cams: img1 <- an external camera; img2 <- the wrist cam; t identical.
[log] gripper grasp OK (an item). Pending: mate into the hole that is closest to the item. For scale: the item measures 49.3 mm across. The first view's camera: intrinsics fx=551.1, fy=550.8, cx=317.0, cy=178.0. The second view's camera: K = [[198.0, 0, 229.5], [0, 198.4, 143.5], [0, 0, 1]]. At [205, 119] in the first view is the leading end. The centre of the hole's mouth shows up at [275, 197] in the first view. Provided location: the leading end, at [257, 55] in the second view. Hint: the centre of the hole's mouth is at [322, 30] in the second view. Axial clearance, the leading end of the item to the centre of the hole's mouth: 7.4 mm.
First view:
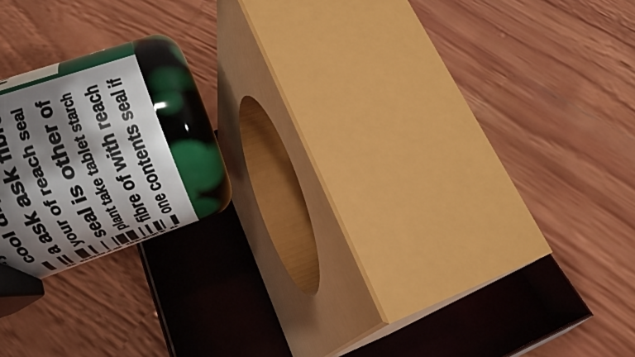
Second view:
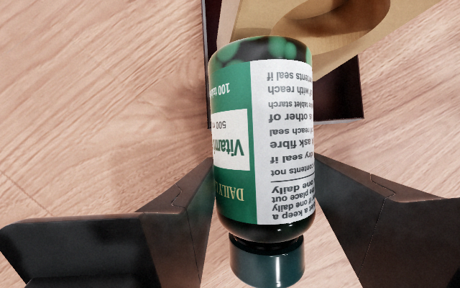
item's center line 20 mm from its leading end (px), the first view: [132, 144]
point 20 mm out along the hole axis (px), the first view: [194, 224]
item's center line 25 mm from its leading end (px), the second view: [259, 106]
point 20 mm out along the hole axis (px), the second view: [326, 72]
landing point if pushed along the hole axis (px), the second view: [256, 40]
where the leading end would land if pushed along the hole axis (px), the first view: [232, 112]

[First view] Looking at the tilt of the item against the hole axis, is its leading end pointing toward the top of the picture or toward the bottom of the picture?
up

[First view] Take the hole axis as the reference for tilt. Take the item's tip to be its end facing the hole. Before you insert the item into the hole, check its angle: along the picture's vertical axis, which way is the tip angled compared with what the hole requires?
Up

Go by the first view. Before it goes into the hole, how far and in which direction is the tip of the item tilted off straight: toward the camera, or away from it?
6° toward the camera

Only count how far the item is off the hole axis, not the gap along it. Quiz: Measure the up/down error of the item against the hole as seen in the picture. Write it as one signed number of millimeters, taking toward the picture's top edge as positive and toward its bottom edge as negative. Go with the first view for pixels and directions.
+23.9 mm

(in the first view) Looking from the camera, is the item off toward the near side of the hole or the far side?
Far side

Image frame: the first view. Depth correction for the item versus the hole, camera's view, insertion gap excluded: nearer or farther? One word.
nearer
